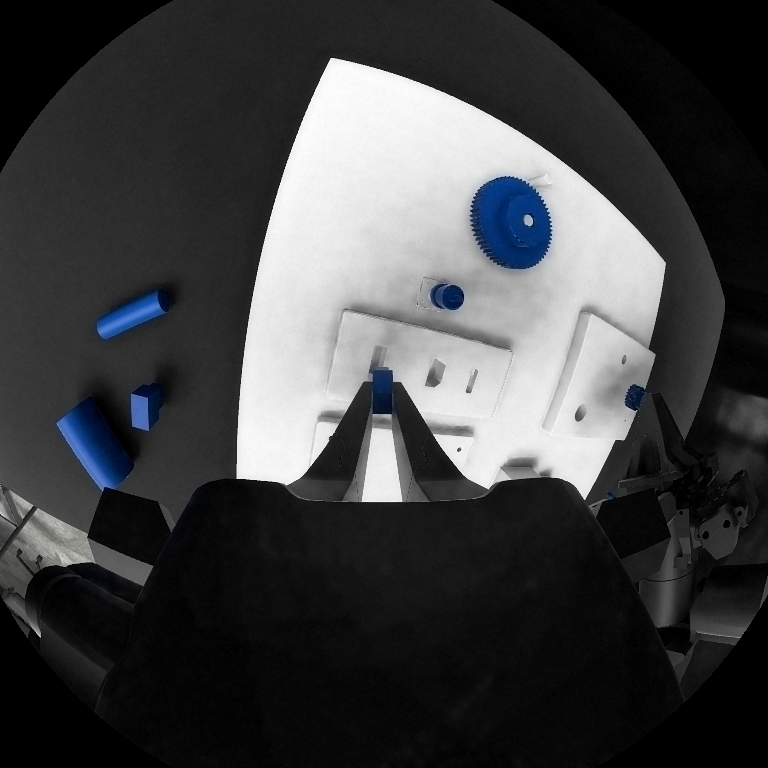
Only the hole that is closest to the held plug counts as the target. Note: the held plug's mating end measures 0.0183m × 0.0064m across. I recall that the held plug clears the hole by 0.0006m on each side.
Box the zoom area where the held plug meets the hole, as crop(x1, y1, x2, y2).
crop(330, 330, 430, 430)
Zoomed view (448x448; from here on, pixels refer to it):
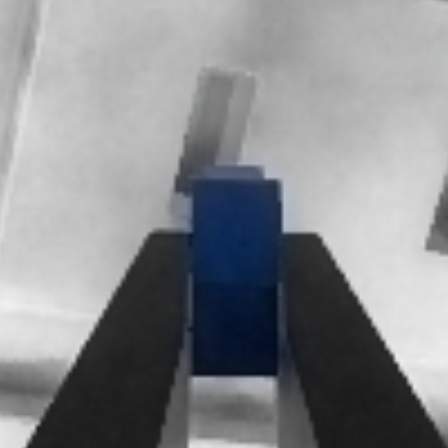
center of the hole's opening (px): [214, 145]
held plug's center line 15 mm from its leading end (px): [233, 290]
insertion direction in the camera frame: [-0.25, -0.33, 0.91]
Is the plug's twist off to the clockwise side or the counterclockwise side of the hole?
counterclockwise
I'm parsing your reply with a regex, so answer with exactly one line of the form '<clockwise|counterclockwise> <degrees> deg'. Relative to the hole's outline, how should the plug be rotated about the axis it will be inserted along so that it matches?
clockwise 12 deg
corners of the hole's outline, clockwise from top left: [203, 64], [261, 76], [224, 222], [167, 213]
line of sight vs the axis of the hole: 20°
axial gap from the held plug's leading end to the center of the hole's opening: 19 mm
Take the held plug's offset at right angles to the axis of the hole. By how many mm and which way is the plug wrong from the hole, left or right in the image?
2 mm left
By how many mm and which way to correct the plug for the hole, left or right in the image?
2 mm right
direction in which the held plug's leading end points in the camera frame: [-0.02, -0.32, 0.95]
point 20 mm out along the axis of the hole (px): [254, 191]
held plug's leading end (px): [231, 243]
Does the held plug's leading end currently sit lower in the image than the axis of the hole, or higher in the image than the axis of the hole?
lower
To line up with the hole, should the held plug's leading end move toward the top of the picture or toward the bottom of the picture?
up
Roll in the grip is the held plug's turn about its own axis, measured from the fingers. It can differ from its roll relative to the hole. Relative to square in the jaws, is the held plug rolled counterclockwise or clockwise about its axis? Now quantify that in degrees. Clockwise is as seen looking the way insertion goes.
1° clockwise
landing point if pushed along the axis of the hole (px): [196, 194]
